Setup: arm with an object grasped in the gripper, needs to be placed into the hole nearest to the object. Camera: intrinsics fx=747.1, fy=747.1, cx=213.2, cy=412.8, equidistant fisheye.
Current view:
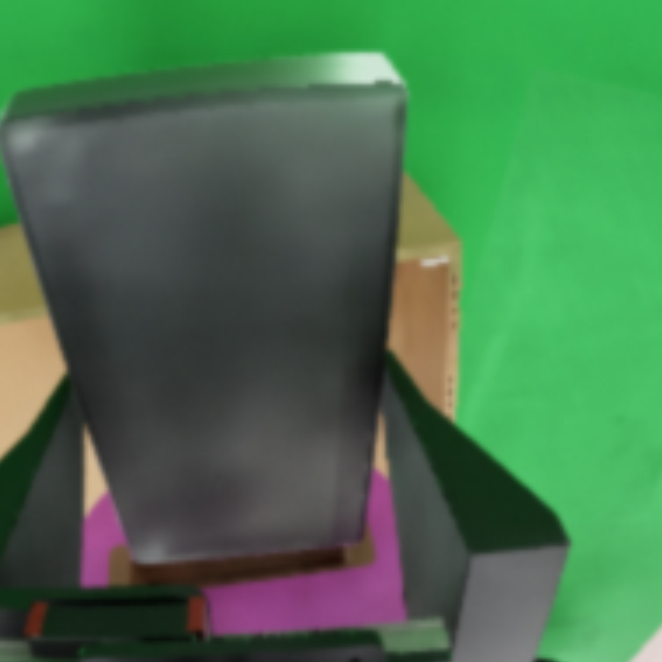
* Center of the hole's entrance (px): (239, 556)
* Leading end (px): (246, 536)
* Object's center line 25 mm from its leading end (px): (242, 495)
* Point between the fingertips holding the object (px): (232, 402)
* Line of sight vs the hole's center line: 36.7°
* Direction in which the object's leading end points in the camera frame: [0.09, 0.65, 0.75]
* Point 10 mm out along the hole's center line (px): (236, 539)
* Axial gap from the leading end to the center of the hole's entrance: 0.018 m
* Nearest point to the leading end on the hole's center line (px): (233, 525)
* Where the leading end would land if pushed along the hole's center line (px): (252, 566)
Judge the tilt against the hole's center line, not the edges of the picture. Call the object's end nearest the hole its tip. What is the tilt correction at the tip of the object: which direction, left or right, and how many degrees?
Right, 2.2°
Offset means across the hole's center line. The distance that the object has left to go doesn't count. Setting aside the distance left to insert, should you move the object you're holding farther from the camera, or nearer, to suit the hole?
Farther
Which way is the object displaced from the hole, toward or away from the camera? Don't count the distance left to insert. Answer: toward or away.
toward
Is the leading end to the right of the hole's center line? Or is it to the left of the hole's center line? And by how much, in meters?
0.004 m right
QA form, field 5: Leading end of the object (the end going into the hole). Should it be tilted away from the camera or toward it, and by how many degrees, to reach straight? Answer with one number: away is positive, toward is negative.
-6.6°
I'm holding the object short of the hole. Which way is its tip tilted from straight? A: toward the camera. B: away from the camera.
B
